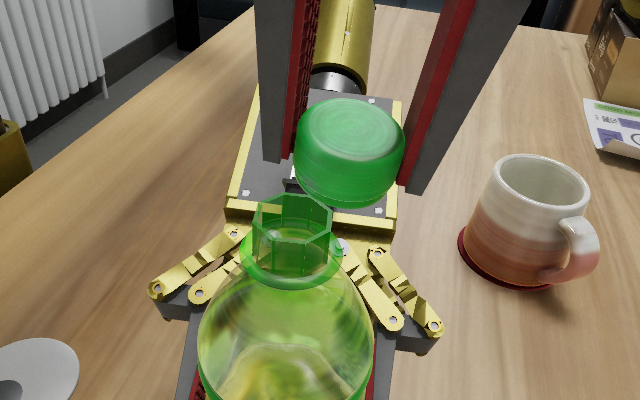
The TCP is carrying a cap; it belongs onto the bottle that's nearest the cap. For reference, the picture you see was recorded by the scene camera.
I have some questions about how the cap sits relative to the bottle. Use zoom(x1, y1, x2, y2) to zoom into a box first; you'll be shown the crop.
zoom(160, 30, 460, 330)
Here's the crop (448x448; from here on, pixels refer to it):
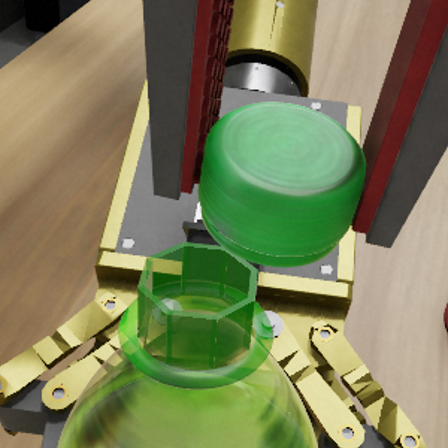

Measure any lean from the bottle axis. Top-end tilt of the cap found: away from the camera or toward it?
The top end is tilted 9.2° toward the camera.

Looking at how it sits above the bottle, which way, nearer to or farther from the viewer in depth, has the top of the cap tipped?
Toward the viewer

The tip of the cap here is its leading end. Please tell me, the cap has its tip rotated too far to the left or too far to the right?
Too far to the left.

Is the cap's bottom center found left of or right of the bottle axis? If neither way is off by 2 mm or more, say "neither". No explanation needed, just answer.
Right

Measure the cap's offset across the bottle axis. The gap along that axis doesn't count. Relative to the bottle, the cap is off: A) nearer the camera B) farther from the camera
B

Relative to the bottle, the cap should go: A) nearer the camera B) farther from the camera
A

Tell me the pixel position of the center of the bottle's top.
(199, 278)

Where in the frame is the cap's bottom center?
(272, 214)

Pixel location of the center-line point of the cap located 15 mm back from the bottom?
(286, 154)

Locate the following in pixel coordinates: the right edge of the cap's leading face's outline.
(343, 224)

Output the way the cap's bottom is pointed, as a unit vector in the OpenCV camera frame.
[-0.14, 0.68, 0.72]

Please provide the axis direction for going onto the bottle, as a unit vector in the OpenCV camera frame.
[-0.07, 0.79, 0.61]

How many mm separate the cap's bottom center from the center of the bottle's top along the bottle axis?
13.0 mm

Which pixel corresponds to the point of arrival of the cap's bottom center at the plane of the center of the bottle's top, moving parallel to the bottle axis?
(265, 266)
